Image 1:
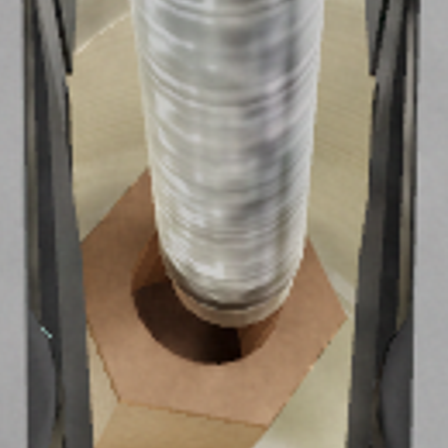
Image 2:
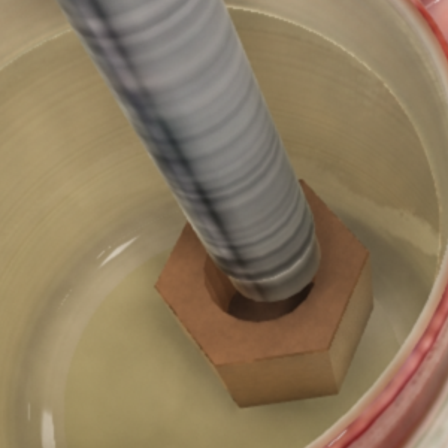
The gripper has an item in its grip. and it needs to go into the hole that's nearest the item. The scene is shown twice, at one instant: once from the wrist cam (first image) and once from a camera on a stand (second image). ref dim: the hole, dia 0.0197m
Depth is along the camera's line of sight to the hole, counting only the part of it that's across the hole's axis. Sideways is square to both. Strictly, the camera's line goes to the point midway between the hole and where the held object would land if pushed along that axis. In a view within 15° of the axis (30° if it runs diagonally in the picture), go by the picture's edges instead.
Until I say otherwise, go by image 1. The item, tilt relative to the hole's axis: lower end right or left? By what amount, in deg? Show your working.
Lower end at x=232, y=271
50 mm back along its center line: x=228, y=79
If it were straight, that would be at x=343, y=84
The difference has a component of 101.5 px left
At about 10.05 px/mm, that's 101.5 / 10.05 = 10.1 mm
Its tail end leans asin(10.1 / 50) = 12° that way, so its lower end points right
Answer: right, 12°
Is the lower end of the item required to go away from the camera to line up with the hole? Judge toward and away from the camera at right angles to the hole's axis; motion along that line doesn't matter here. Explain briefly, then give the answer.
Image 1: lower end at x=232, y=271, hole at x=207, y=289
Image 2: lower end at x=277, y=267, hole at x=260, y=268
Let g be the gap along the axis, d the offset away from image 1's camera, and s the offset to the right in image 1
s ≈ 1.6 mm
In image 1 it looks 3.5 mm out along the axis: 0.42 g + 0.91 d - 0.01 s = 3.5
In image 2 it looks -0.8 mm out along the axis: 0.43 g - 0.07 d - 0.9 s = -0.8
Solving: g = 2.0 mm, d = 3.0 mm
Answer: no
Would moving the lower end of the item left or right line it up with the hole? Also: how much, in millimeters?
left, 1.6 mm
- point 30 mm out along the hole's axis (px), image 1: x=263, y=191
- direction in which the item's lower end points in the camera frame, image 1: [0.06, 0.56, 0.83]
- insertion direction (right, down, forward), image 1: [-0.17, 0.55, 0.82]
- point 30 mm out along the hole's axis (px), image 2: x=230, y=182
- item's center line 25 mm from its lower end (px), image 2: x=230, y=174
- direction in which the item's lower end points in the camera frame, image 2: [0.31, 0.56, 0.77]
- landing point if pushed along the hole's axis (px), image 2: x=279, y=271
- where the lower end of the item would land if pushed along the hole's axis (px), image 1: x=228, y=277
